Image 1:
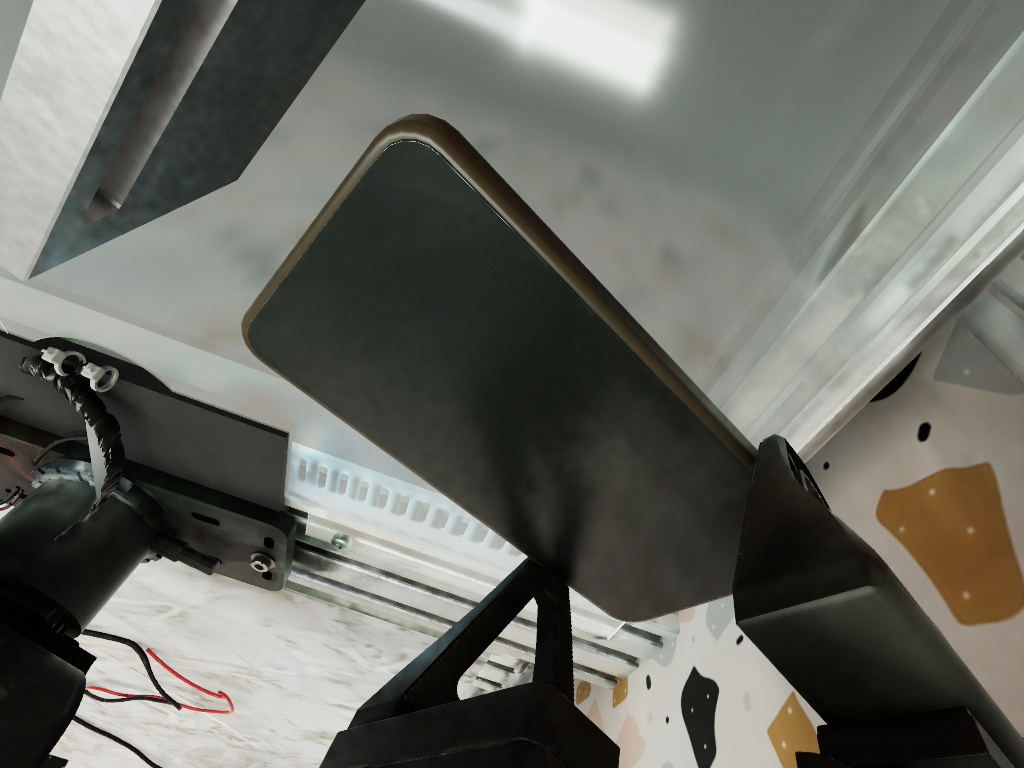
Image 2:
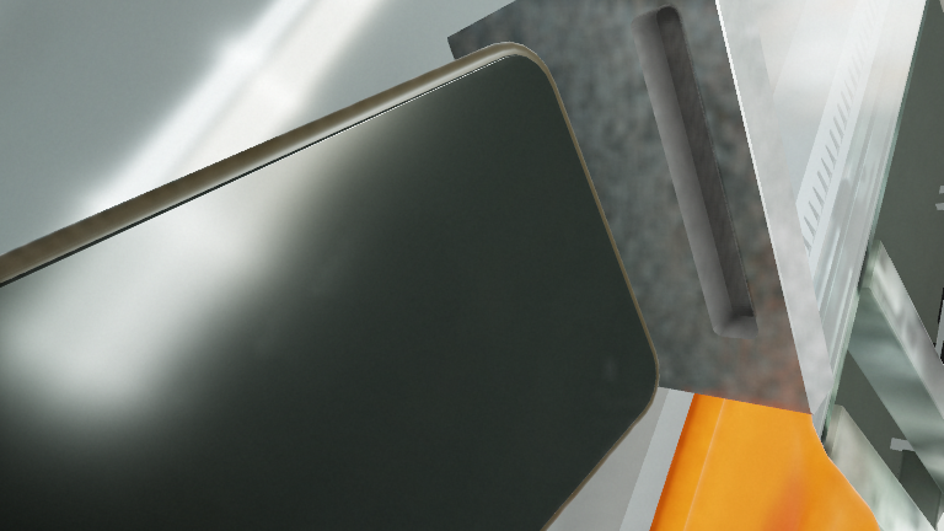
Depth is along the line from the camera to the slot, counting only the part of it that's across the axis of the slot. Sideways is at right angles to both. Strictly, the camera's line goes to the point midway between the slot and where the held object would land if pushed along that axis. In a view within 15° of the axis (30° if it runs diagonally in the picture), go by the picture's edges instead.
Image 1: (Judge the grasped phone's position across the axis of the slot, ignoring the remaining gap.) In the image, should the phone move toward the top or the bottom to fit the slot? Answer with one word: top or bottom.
top
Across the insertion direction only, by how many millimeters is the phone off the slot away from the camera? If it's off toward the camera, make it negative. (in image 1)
+5.7 mm
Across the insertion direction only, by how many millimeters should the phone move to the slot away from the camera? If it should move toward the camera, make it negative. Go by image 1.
-5.7 mm
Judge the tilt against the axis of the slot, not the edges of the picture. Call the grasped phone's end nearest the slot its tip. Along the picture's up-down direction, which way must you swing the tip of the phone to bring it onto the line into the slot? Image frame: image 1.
Upward
